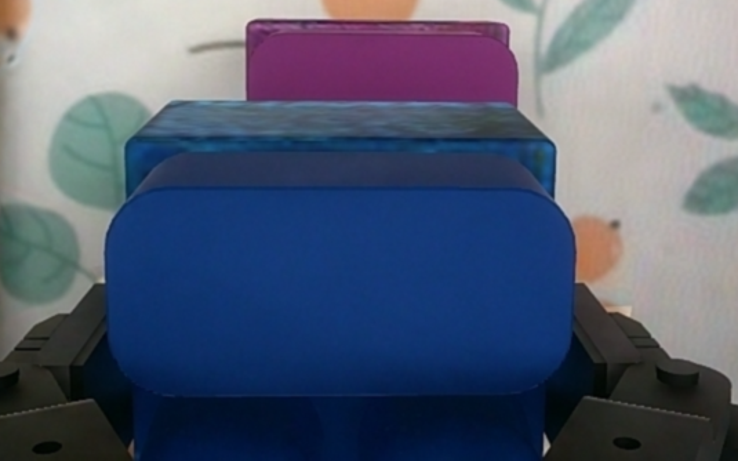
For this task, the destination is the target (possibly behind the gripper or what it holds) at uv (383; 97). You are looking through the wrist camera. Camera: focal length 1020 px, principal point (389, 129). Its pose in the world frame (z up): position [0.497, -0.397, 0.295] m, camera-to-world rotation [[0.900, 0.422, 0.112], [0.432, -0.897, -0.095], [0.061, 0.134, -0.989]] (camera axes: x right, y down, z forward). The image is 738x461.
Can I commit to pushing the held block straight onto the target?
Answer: Not yet. Tilt the held block's tail end 3° toward the top of the picture, pivoting on its leading end. Move the held block 9.8 mm to the right and 27.9 mm toward the top of the picture. Then guide it straight on.
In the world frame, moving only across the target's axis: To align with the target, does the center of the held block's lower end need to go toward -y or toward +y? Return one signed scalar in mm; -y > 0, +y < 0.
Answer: -29.4
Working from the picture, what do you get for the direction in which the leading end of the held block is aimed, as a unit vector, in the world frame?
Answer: [-0.01, 0.05, -1.00]
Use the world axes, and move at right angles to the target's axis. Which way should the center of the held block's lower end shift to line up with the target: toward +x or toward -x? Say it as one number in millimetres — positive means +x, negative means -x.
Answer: -3.2
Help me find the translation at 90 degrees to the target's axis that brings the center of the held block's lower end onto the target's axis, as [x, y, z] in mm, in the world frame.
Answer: [-3.2, 29.4, 0.0]
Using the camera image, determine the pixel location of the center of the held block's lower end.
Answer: (341, 270)
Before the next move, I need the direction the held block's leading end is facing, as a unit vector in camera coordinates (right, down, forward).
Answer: [-0.05, -0.18, 0.98]
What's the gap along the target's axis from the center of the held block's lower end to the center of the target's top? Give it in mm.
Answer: Unclear from nearly end-on: probably 19 to 42 mm. A side view would settle it.
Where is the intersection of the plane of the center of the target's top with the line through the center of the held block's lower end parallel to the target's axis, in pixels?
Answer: (338, 224)
